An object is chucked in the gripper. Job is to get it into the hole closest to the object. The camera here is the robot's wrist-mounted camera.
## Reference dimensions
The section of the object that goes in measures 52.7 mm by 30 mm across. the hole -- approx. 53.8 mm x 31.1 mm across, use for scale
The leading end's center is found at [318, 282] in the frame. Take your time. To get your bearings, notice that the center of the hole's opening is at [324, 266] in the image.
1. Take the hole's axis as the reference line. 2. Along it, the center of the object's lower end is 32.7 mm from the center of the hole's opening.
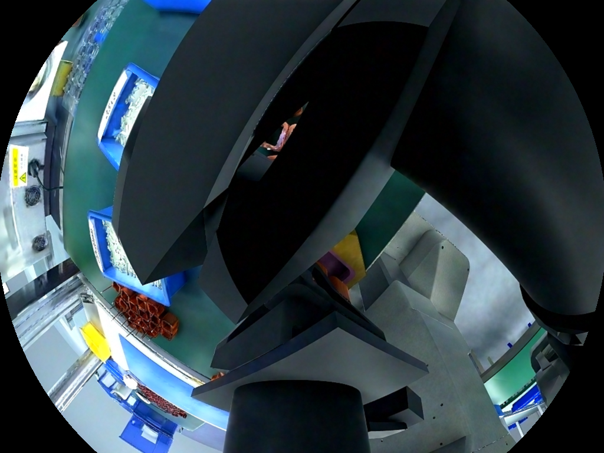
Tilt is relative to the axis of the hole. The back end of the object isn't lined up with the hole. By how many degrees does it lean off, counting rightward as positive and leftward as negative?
+4°
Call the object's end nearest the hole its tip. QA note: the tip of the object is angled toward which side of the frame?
Left
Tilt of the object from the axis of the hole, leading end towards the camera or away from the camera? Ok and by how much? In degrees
3° towards
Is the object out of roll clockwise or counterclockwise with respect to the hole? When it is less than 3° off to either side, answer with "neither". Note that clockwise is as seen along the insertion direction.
neither
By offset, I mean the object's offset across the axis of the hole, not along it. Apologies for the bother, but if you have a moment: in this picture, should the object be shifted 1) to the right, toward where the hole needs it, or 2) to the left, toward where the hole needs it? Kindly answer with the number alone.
1
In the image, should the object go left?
No
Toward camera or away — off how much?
2.2 mm toward the camera.
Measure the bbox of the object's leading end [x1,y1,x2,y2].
[284, 253, 350, 306]
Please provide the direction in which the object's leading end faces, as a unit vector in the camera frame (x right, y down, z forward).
[0.03, -0.37, 0.93]
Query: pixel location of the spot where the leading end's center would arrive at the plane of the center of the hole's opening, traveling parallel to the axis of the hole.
[319, 264]
